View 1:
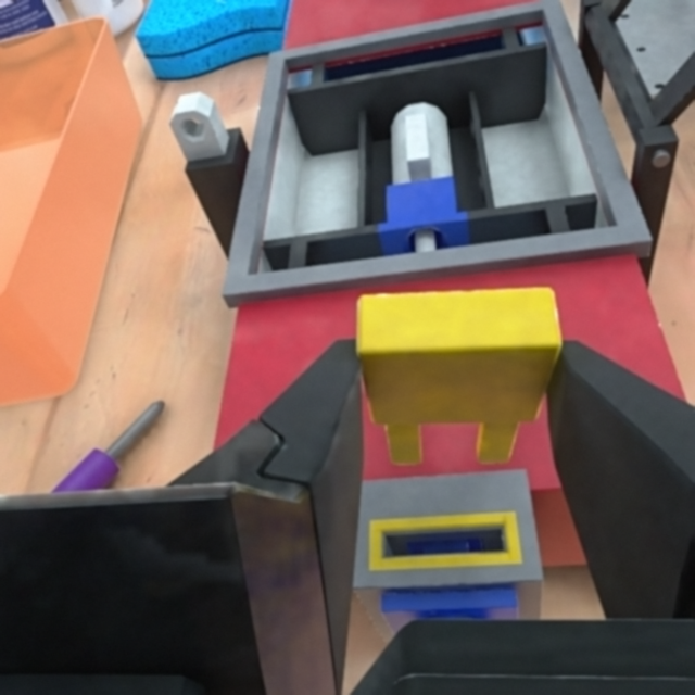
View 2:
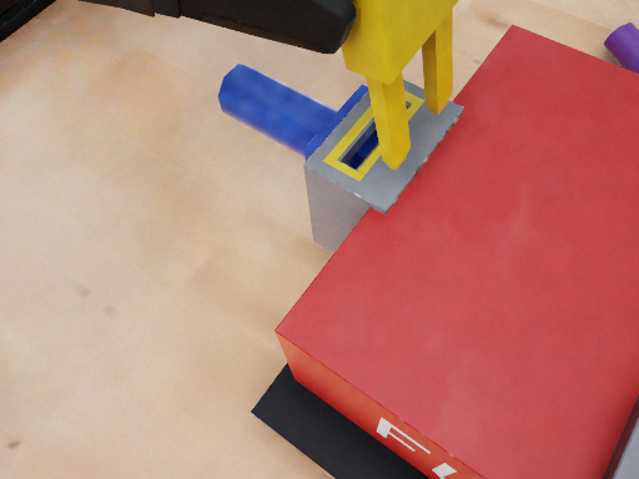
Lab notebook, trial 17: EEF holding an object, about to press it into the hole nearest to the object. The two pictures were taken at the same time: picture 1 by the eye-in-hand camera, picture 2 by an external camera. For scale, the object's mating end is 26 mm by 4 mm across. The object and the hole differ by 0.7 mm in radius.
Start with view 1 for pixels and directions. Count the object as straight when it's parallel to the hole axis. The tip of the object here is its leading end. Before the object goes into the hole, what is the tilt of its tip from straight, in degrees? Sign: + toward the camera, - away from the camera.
-9°
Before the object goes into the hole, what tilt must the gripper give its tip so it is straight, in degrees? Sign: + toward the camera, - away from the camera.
+9°
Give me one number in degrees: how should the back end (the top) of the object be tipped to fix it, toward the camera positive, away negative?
-9°
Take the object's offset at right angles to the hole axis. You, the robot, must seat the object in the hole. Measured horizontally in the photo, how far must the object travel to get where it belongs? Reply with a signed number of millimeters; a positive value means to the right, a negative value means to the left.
-5.2 mm
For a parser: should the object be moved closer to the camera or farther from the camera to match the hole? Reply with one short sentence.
It should be moved closer to the camera.
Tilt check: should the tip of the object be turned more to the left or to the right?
right
